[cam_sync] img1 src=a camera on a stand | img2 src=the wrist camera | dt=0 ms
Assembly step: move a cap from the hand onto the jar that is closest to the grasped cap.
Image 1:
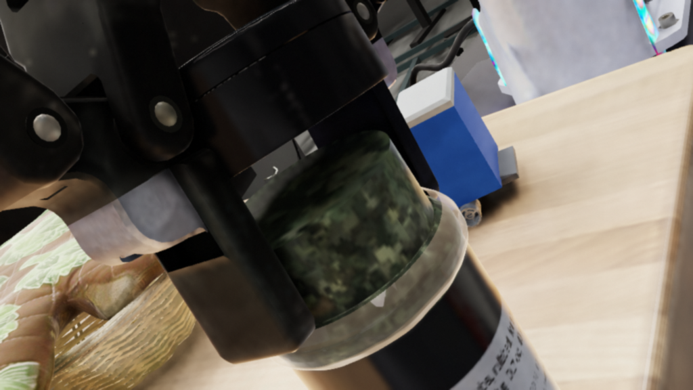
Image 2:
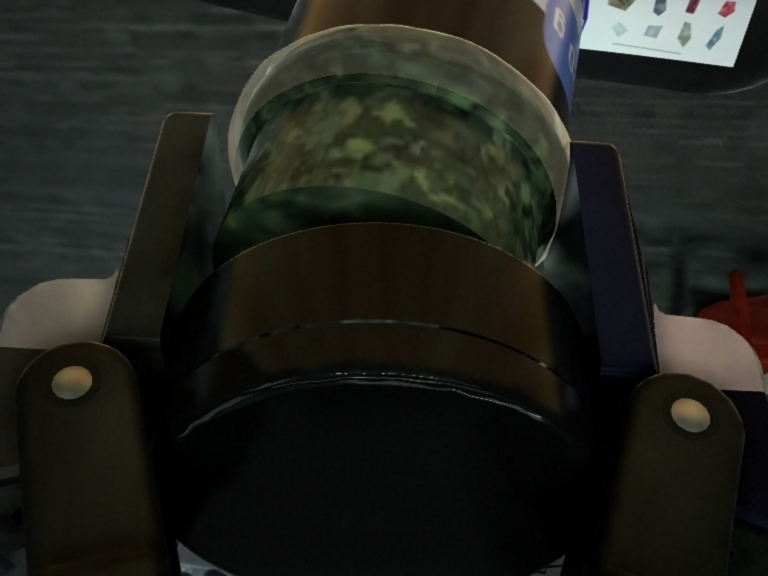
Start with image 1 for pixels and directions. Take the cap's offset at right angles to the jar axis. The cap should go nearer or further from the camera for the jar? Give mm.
Nearer, 2.3 mm.
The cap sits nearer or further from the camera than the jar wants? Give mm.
Further, 2.3 mm.
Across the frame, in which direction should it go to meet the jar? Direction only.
left
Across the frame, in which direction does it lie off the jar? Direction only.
right
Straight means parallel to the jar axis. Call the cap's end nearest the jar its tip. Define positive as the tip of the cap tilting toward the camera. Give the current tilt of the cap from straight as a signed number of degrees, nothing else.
12.2
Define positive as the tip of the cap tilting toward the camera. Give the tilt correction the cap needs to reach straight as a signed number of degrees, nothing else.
-12.2
